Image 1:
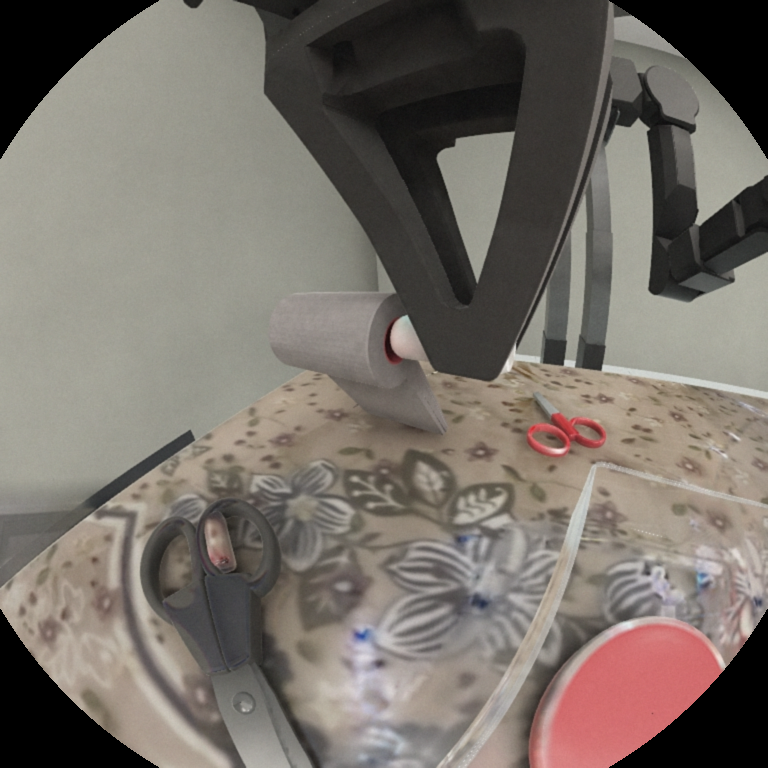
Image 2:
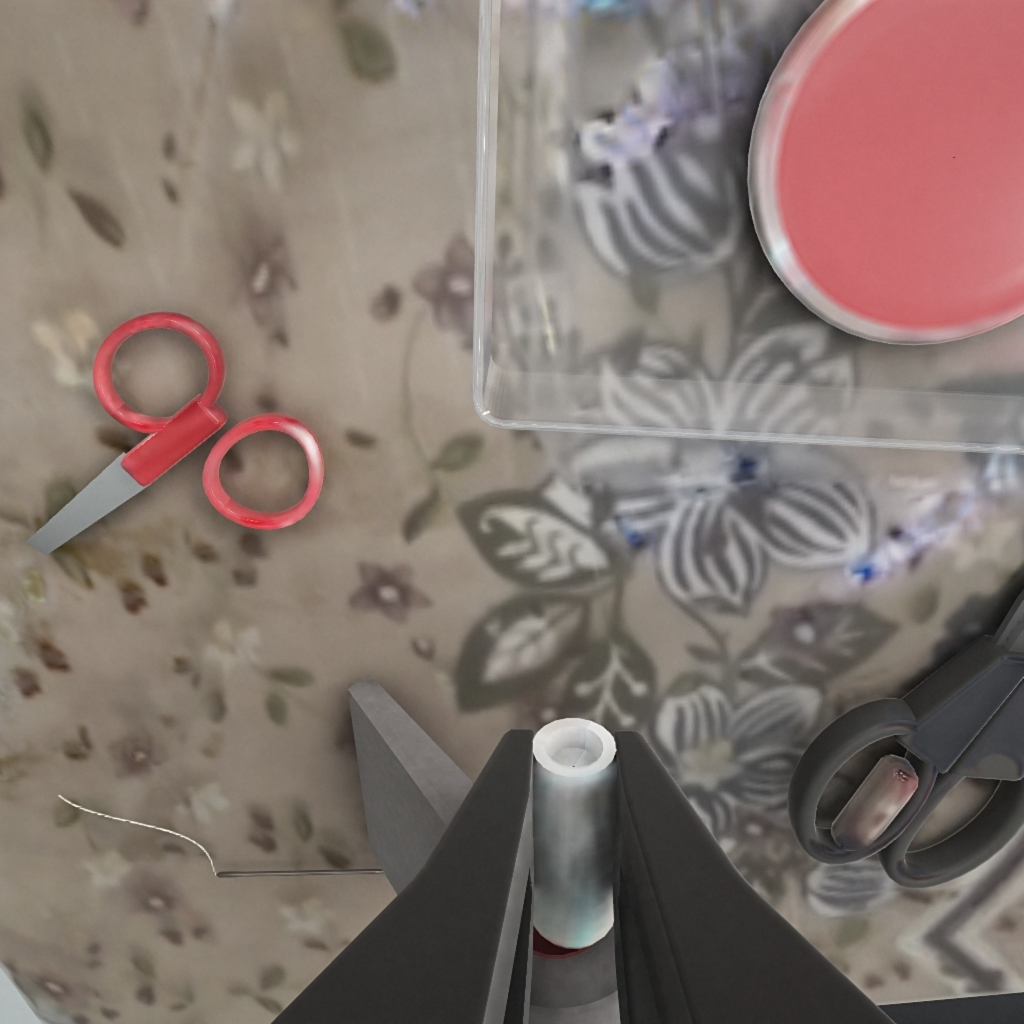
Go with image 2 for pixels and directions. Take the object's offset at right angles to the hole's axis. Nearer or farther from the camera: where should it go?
farther
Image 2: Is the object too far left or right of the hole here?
right
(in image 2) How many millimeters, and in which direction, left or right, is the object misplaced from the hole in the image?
2.1 mm, right
